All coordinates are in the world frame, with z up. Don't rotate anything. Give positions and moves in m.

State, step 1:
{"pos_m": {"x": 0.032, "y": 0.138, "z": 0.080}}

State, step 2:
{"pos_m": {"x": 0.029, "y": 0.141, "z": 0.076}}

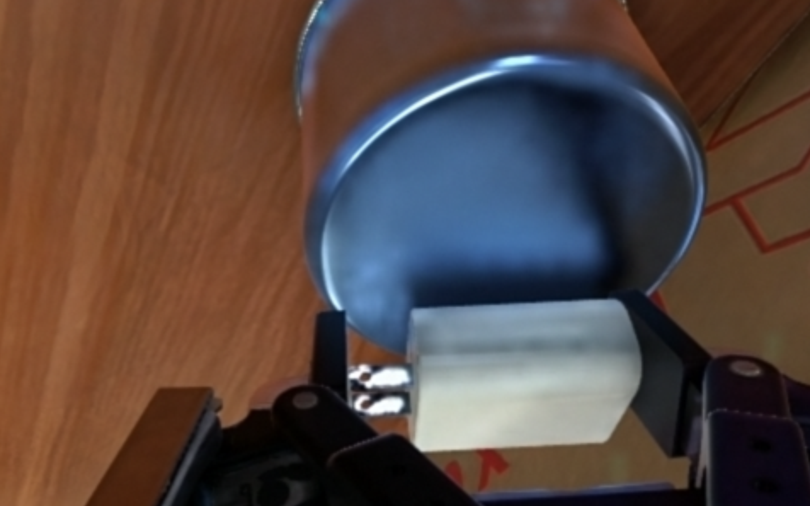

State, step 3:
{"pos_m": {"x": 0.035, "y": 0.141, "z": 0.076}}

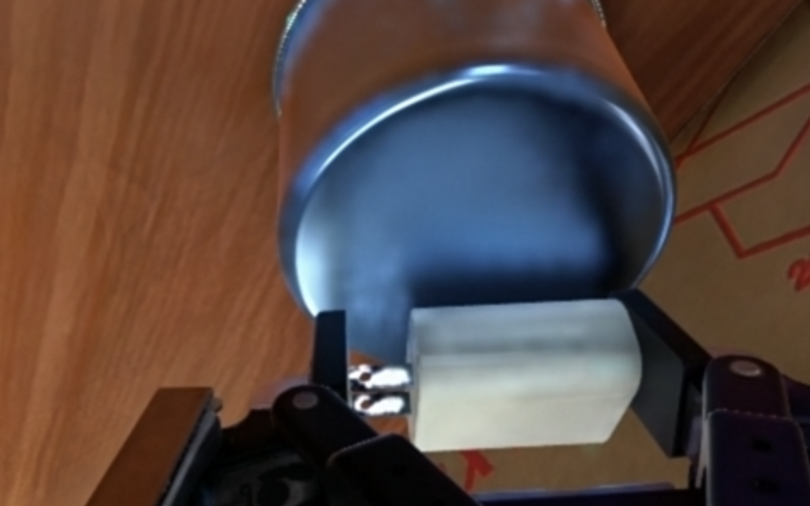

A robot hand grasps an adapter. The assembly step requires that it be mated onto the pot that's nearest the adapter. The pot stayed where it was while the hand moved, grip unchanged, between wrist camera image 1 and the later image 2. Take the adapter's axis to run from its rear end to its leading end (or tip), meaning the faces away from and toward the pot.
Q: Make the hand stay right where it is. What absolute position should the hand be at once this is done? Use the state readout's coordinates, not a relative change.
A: {"x": 0.035, "y": 0.141, "z": 0.076}
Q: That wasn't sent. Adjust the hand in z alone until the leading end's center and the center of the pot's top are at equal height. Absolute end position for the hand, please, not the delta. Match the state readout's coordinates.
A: {"x": 0.035, "y": 0.141, "z": 0.073}
